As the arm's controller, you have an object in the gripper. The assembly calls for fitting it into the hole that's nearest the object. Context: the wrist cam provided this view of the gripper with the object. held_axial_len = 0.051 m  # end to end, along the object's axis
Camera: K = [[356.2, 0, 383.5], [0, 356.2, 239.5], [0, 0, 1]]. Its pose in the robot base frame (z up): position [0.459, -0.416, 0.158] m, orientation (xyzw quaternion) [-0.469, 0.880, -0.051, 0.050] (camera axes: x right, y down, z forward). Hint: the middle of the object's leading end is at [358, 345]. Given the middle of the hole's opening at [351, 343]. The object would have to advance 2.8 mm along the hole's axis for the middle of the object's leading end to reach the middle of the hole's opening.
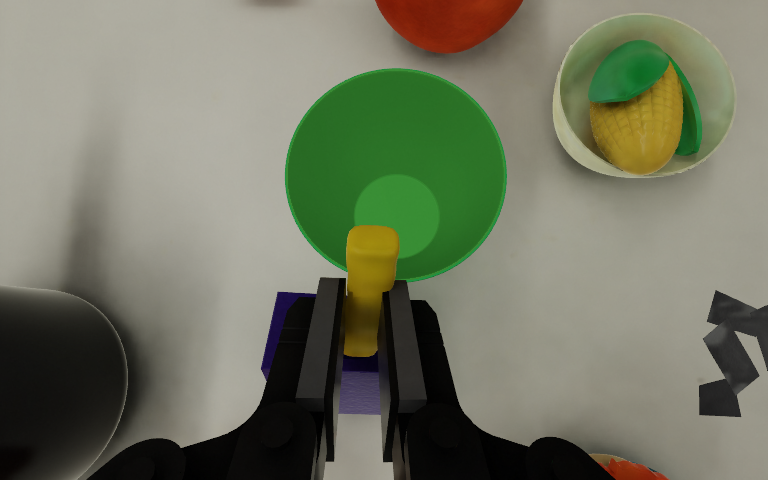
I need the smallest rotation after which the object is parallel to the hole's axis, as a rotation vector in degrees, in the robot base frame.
[-3, -3, 0]

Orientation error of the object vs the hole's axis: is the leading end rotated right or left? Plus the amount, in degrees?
0°

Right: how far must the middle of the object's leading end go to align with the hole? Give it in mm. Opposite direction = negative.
-2

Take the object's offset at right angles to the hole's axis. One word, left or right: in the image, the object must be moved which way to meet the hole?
left

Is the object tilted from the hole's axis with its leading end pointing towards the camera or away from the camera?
Towards

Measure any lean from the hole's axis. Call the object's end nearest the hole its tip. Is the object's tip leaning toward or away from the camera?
It's leaning toward the camera.

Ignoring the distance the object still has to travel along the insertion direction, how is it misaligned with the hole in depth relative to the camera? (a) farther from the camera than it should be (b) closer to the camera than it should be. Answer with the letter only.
b

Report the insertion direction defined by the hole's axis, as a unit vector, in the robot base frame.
[-0.35, 0.41, -0.84]

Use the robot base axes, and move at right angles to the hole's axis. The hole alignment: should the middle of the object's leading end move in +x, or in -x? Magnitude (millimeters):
+x, 3 mm

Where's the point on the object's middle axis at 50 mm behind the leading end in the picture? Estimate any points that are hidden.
[372, 242]

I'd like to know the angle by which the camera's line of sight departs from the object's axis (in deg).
27°

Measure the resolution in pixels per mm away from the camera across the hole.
2.8

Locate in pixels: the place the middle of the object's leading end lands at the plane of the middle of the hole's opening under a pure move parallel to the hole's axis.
[358, 348]

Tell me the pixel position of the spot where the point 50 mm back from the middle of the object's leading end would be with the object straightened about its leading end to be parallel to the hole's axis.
[370, 255]

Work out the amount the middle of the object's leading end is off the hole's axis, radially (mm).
3 mm
